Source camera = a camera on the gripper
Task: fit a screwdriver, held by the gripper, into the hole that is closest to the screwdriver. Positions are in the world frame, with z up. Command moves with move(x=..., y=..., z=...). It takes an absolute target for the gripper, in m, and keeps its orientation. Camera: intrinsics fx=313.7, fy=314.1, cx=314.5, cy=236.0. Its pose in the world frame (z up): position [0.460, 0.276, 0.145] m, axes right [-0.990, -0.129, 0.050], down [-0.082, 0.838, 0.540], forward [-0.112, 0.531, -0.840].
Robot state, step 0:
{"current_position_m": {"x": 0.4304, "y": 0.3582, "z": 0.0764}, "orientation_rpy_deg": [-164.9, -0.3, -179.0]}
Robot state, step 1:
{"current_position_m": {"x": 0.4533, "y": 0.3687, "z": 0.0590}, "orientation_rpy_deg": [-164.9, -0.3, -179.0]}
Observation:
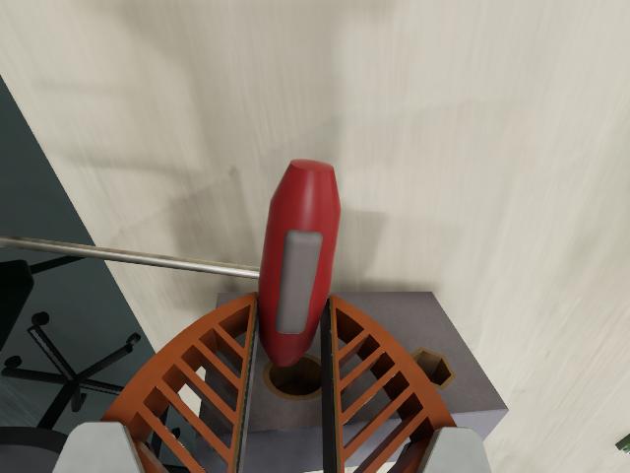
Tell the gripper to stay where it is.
move(x=0.4533, y=0.3687, z=0.0590)
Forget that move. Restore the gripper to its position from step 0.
move(x=0.4304, y=0.3582, z=0.0764)
